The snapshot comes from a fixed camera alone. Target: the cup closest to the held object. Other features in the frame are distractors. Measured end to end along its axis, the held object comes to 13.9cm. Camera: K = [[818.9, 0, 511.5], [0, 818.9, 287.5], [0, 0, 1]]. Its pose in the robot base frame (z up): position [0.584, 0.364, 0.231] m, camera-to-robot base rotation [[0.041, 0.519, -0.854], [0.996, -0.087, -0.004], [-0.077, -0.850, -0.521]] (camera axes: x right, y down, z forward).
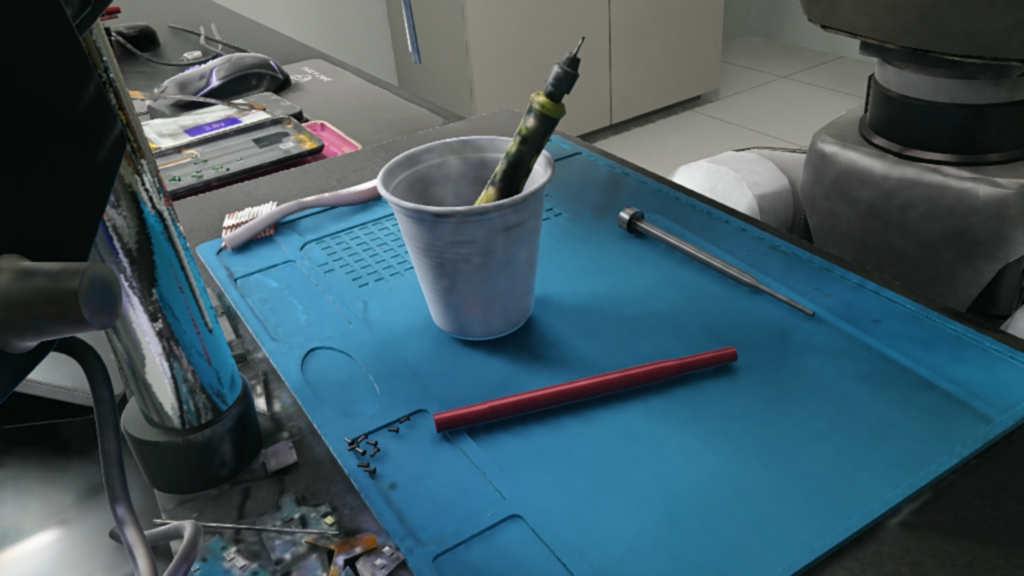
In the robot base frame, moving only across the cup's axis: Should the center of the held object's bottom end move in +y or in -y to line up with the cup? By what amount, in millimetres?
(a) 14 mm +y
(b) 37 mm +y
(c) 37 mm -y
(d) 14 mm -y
a

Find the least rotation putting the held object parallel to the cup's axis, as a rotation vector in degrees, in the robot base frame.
[-2, 4, 0]

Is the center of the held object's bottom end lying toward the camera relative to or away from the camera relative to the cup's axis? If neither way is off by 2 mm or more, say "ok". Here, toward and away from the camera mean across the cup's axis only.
away

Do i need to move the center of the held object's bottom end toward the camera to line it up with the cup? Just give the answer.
yes

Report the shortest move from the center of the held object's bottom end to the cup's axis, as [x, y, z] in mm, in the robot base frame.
[2.8, 13.8, 0.0]

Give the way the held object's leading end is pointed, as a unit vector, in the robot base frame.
[0.06, 0.03, -1.00]

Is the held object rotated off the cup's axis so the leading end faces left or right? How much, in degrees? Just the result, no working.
2 degrees right

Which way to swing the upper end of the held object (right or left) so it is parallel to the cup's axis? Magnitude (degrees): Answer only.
2 degrees right

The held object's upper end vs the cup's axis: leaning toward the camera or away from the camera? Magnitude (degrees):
4 degrees away

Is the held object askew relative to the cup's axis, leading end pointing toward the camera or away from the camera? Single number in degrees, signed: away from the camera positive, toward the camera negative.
-4
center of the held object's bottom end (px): (416, 62)
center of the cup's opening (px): (466, 169)
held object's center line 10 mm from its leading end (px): (411, 34)
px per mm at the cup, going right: 2.6
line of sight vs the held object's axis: 78 degrees
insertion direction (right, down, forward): [0.08, 0.85, 0.52]
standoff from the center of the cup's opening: 42 mm
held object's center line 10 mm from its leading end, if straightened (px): (412, 34)
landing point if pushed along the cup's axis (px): (431, 169)
